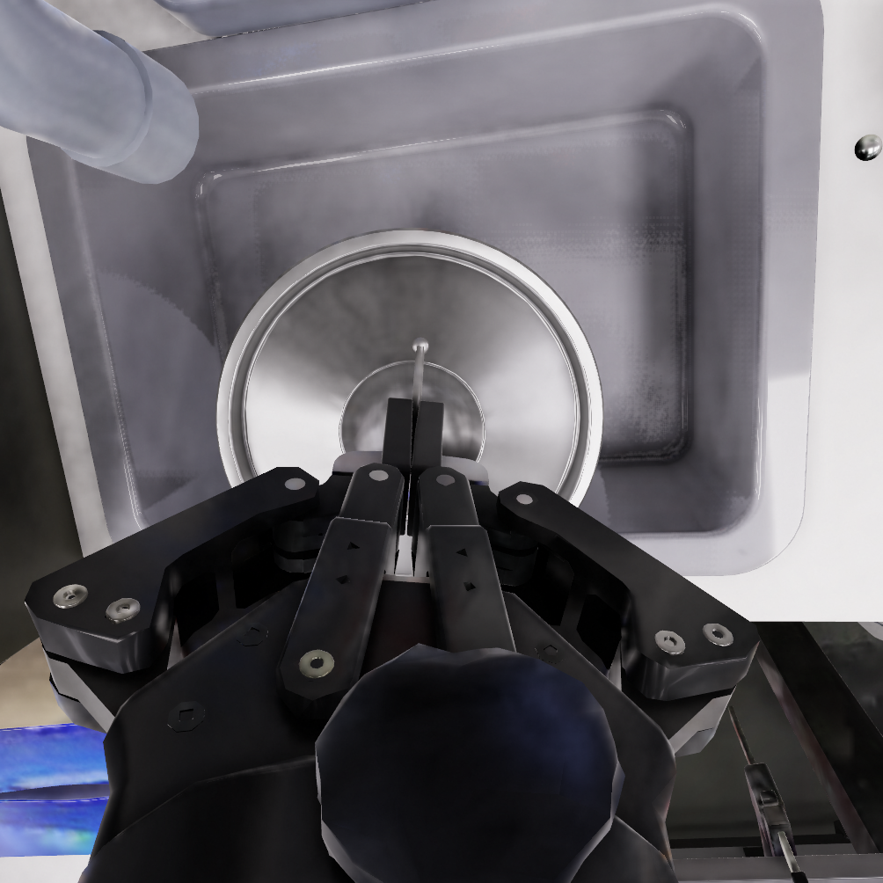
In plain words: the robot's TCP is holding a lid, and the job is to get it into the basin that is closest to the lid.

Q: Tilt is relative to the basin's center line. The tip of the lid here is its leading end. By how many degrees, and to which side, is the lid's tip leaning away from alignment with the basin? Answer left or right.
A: 12.3 degrees, left
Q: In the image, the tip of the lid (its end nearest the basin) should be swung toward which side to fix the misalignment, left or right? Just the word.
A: right
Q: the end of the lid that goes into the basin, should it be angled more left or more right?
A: right
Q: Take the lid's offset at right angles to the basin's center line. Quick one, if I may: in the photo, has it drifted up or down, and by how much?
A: Down, 32.2 mm
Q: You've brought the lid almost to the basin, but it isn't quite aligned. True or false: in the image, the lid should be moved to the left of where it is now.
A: True
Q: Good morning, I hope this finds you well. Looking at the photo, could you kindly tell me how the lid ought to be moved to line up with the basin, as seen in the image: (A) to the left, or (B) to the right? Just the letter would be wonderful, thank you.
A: A
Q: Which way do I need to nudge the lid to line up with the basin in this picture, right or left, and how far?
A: Left, 7.1 mm
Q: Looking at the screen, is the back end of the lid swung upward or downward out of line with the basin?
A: downward
